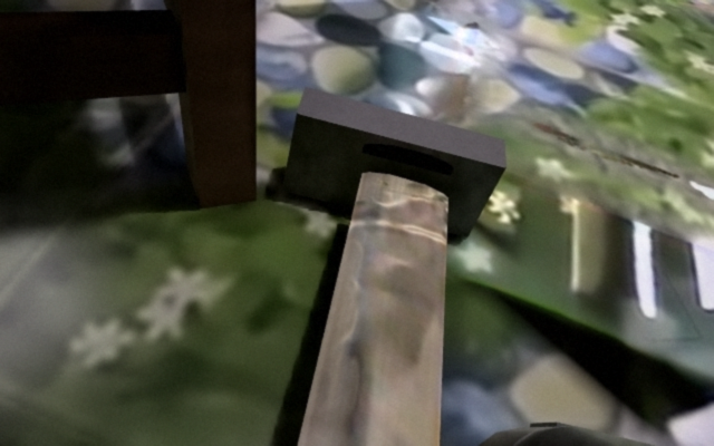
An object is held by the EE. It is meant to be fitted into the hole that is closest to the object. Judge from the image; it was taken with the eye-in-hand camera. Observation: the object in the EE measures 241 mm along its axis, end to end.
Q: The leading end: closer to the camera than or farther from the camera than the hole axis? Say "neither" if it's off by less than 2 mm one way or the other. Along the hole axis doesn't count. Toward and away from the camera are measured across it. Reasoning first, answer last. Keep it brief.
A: Leading end at (405, 186), hole at (409, 157)
Gap along the axis ≈ 8.0 mm
Pushed straight in, it lands at (406, 175)
Its miss has a component of 18.9 px farther from the camera
Scale that way ≈ 1.46 px/mm
Offset = 18.9 / 1.46 = 12.9 mm
Final answer: Farther

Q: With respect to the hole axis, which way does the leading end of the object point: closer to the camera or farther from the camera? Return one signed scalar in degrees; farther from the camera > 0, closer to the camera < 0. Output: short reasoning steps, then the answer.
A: Leading end at (405, 186)
50 mm back along its center line: (397, 244)
If it were straight, that would be at (397, 259)
The difference has a component of 13.5 px closer to the camera
At about 1.43 px/mm, that's 13.5 / 1.43 = 9.4 mm
Its tail end leans asin(9.4 / 50) = 11° that way, so its leading end points farther from the camera
Final answer: 11

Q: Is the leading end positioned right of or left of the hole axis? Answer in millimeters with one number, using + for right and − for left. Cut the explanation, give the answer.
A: -0.4
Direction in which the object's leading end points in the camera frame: [0.13, -0.58, 0.81]
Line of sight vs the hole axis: 40°
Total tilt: 11°
